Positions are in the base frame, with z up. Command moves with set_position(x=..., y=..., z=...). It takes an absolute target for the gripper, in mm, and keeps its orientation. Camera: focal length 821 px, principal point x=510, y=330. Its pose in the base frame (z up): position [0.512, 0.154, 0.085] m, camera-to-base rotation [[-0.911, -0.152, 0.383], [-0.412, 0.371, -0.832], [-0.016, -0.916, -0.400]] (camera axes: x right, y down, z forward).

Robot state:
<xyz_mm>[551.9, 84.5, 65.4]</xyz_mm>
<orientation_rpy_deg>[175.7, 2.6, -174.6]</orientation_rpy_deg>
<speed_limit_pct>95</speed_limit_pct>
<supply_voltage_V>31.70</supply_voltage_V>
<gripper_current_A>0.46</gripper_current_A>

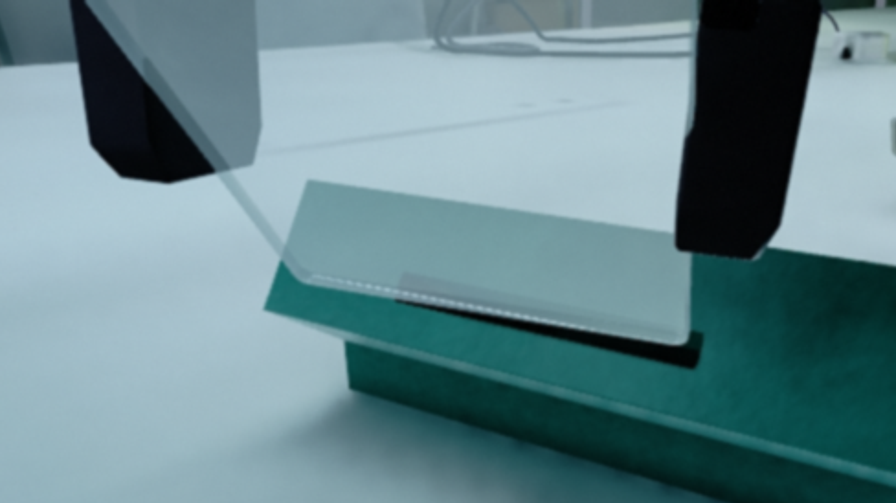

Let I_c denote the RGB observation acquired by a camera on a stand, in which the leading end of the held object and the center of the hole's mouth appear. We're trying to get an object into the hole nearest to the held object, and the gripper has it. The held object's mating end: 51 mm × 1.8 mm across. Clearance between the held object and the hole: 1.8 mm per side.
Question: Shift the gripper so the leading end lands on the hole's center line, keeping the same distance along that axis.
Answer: set_position(x=558.7, y=80.8, z=69.5)

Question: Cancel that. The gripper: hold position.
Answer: set_position(x=551.9, y=84.5, z=65.4)
